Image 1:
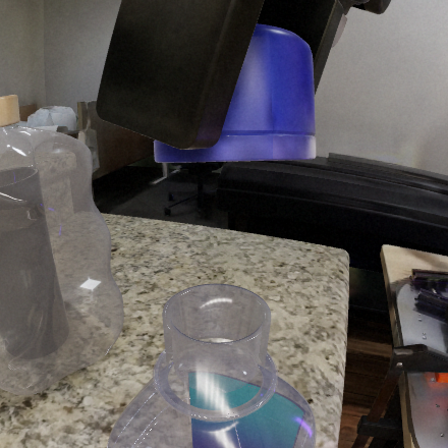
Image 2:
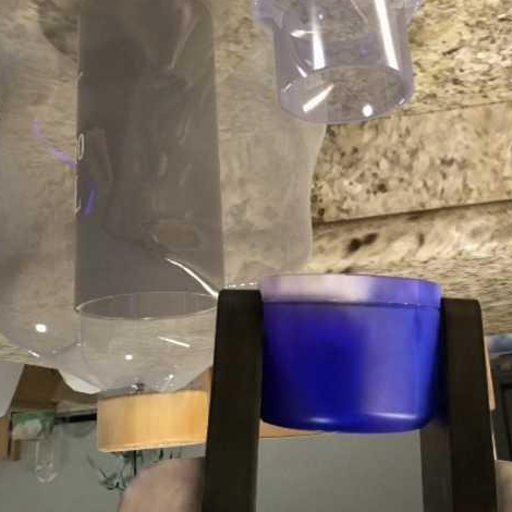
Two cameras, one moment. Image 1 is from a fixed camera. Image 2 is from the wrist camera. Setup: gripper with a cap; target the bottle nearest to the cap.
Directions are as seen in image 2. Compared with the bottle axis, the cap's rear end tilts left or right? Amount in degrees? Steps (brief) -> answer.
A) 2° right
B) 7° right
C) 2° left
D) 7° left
Leading end at (348, 281)
20 mm back along its center line: (344, 404)
If it were straight, that would be at (360, 403)
The difference has a component of 16.0 px left
At about 6.17 px/mm, that's 16.0 / 6.17 = 2.6 mm
Its rear end leans asin(2.6 / 20) = 7° that way, so its leading end points right
Final answer: D
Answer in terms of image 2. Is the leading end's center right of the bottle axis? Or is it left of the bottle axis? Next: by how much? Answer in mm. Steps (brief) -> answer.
Leading end at (348, 281), bottle at (346, 95)
Gap along the axis ≈ 35.0 mm
Pushed straight on, it lands at (331, 93)
Its miss has a component of 15.3 px left
Scale that way ≈ 5.47 px/mm
Offset = 15.3 / 5.47 = 2.8 mm
Final answer: Left, 2.8 mm
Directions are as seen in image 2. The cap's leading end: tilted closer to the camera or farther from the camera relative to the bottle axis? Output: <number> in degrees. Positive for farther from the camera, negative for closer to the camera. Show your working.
If it were straight, the cap would be seen about 78° from end-on
It's seen about 85° from end-on
Its rear end leans 85 - 78 = 7° farther from the camera, so its leading end points closer to the camera
Final answer: -7
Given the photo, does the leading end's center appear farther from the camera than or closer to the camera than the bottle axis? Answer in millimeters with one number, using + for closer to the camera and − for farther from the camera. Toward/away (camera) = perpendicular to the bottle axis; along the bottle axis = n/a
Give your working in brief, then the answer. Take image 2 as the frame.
Image 2: leading end at (348, 281), bottle at (346, 95)
Image 1: leading end at (235, 157), bottle at (216, 311)
Let g be the gap along the axis, d the offset away from image 2's camera, and s the offset to the right in image 2
s ≈ -2.8 mm
In image 2 it looks 30.8 mm out along the axis: 0.9 g + 0.43 d = 30.8
In image 1 it looks 2.7 mm across the axis (right is positive): -0.92 d - 0.4 s = 2.7
Solving: g = 35.0 mm, d = -1.7 mm
Final answer: 1.7
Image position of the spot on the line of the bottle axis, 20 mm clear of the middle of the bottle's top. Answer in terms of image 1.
(218, 231)
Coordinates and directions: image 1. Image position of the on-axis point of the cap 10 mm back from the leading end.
(233, 107)
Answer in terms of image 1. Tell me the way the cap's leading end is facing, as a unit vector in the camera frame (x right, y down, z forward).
[0.03, 0.92, 0.39]
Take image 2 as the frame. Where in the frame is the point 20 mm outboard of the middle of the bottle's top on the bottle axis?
(357, 198)
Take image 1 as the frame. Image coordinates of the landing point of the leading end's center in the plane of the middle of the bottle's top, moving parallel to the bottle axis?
(228, 307)
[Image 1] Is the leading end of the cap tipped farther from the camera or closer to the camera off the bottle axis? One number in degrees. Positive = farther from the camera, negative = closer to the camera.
-10
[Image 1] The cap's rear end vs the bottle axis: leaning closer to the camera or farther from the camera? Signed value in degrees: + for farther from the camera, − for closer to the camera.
10
